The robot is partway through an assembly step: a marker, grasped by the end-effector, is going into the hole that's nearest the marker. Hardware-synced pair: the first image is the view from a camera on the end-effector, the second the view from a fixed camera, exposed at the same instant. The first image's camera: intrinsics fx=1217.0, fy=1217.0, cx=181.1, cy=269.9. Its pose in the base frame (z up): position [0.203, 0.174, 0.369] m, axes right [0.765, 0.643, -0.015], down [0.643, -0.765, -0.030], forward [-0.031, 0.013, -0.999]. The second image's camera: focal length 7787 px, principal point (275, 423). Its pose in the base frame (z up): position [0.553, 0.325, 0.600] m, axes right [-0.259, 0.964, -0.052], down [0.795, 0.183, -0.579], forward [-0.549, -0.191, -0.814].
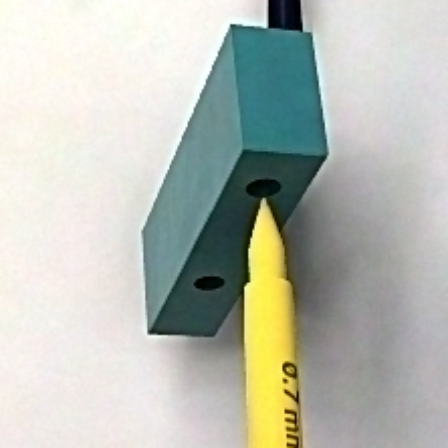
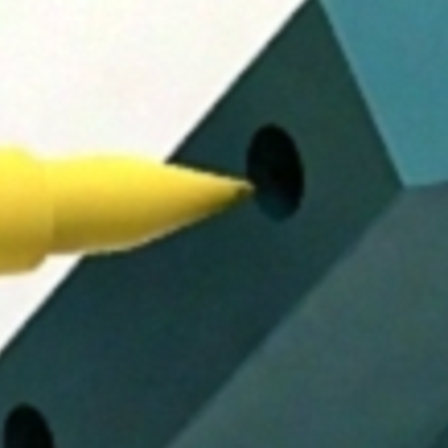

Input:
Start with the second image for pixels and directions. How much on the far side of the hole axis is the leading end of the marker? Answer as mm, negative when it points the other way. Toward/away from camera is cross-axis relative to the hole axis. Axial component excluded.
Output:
1.2

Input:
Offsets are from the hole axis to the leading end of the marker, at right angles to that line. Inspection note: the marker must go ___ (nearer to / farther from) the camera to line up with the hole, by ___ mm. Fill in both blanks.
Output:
Nearer to, 1.2 mm

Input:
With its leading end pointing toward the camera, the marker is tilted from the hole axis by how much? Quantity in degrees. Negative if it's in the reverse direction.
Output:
1.4

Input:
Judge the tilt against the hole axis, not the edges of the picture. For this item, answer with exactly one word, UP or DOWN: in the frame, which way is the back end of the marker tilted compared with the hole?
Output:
UP

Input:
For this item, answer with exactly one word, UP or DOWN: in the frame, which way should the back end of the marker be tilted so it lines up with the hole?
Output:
DOWN

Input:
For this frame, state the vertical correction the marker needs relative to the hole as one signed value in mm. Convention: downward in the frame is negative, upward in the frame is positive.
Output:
+1.1 mm

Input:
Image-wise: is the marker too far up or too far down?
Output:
Too far down
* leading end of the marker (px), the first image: (264, 197)
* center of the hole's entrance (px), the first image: (263, 188)
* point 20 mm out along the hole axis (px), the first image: (272, 270)
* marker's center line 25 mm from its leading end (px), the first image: (268, 300)
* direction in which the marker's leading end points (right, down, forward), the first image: [-0.01, -0.88, 0.47]
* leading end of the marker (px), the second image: (253, 190)
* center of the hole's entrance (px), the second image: (275, 173)
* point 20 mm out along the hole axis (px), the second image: (68, 202)
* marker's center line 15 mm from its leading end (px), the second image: (95, 204)
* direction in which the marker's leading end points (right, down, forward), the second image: [0.83, -0.09, 0.55]
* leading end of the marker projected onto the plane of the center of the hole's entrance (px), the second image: (268, 187)
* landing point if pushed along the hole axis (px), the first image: (263, 192)

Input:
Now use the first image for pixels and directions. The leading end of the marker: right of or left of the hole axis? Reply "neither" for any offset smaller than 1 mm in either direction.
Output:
neither
